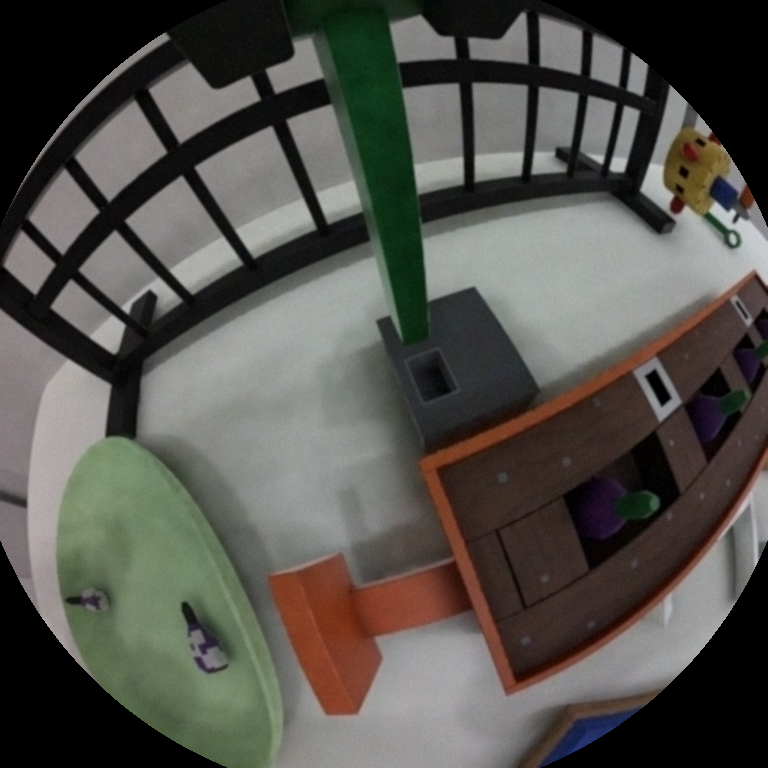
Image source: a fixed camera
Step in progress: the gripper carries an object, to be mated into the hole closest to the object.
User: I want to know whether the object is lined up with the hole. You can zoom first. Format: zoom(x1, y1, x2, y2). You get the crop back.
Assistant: zoom(240, 180, 490, 430)
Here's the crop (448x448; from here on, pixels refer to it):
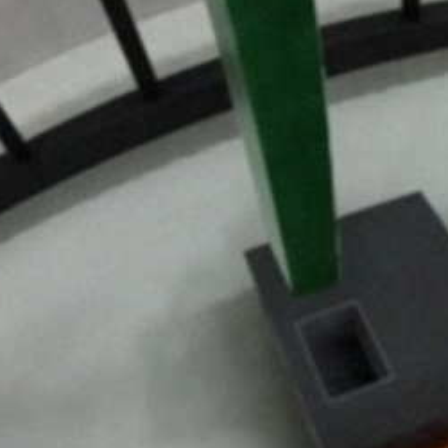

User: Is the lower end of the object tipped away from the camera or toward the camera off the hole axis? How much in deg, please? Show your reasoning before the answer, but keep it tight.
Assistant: Lower end at (306, 280)
30 mm back along its center line: (272, 84)
If it were straight, that would be at (269, 87)
The difference has a component of 1.7 px away from the camera
At about 6.38 px/mm, that's 1.7 / 6.38 = 0.3 mm
Its rear end leans asin(0.3 / 30) = 1° that way, so its lower end points toward the camera
Answer: Toward, 1°

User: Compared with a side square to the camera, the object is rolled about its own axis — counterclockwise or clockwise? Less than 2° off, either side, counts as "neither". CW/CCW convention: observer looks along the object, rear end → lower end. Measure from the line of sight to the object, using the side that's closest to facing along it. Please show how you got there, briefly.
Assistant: Across its lower end, its midline runs from (295, 284) to (318, 275)
Square to the camera, that would run from (294, 282) to (318, 278)
So it's rolled about 13° counterclockwise
Answer: Counterclockwise
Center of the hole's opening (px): (343, 349)
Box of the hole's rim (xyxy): [297, 303, 391, 400]
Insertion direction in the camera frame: [0.18, 0.41, 0.90]
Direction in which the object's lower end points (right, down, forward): [0.17, 0.42, 0.89]
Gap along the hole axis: 20.9 mm
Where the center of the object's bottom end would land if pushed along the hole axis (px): (318, 350)
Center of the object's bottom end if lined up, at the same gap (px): (338, 278)
